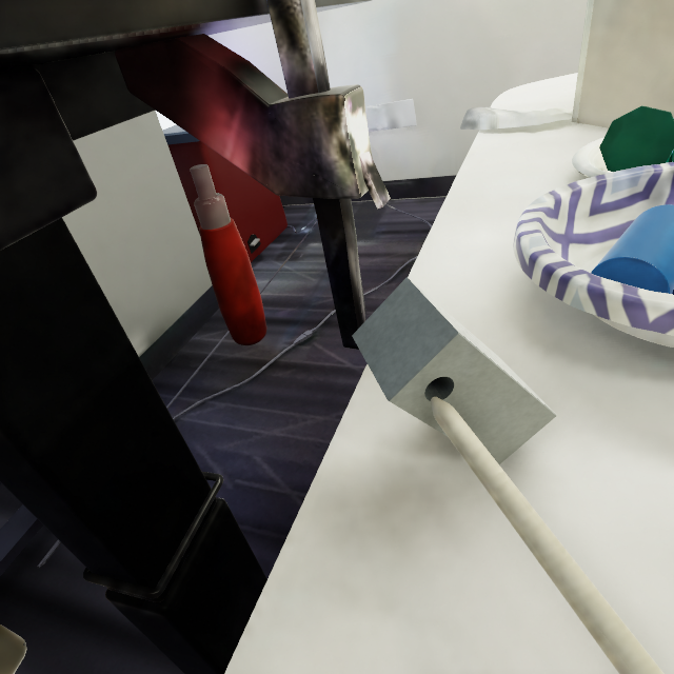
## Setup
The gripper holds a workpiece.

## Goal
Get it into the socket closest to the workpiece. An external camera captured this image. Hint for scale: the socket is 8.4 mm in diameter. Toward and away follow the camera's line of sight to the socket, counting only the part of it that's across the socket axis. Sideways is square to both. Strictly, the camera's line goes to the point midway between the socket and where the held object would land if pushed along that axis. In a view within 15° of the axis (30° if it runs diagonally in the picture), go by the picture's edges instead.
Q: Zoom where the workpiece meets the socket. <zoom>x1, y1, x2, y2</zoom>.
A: <zoom>380, 360, 490, 470</zoom>
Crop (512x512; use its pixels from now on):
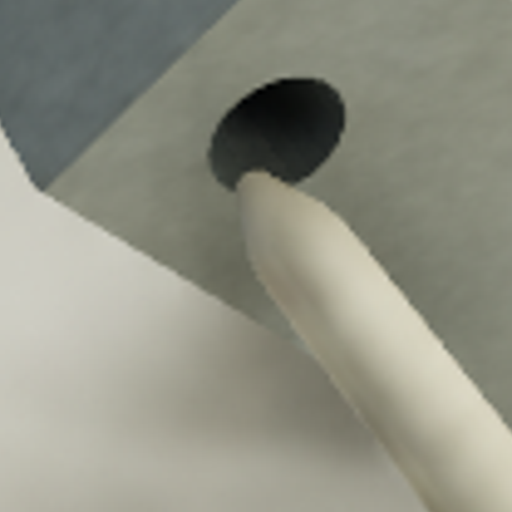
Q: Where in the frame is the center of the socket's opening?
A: [277, 137]
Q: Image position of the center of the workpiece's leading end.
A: [250, 183]
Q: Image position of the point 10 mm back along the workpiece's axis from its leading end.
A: [347, 311]
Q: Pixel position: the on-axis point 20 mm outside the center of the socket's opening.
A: [461, 391]
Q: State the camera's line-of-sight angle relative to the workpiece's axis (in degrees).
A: 56°
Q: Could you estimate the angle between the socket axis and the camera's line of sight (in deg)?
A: 48°
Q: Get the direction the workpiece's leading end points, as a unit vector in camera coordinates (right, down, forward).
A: [-0.36, -0.58, 0.73]
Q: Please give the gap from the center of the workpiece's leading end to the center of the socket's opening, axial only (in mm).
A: 0.7 mm
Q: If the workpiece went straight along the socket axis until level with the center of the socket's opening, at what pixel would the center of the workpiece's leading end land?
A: [245, 175]
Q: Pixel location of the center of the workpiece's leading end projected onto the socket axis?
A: [282, 144]
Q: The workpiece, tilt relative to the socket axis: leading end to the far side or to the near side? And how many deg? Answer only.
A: Near side, 7°
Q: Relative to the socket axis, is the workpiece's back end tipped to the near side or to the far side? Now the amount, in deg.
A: Far side, 7°
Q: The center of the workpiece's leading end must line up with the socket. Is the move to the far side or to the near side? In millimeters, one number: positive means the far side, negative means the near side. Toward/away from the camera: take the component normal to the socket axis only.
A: -1.2
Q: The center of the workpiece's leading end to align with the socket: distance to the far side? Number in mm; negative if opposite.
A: -1.2
